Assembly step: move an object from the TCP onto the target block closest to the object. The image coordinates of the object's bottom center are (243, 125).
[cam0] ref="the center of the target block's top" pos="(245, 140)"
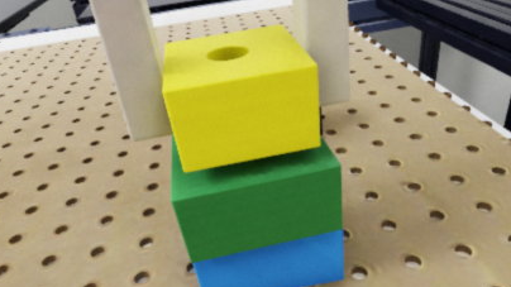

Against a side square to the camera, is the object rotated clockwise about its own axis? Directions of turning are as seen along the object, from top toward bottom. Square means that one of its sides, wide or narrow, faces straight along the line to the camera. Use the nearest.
no

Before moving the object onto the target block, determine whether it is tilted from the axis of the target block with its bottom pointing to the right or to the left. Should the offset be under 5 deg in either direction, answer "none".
none

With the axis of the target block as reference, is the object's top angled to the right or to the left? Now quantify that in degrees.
1 deg right
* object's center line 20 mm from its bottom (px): (236, 78)
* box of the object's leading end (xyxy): [181, 90, 322, 173]
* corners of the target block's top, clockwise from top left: (171, 120), (298, 96), (342, 165), (169, 201)
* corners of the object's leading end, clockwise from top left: (181, 109), (287, 90), (322, 146), (184, 173)
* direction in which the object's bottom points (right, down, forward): [0.10, 0.82, 0.56]
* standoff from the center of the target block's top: 6.5 mm
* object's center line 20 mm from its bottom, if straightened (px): (235, 78)
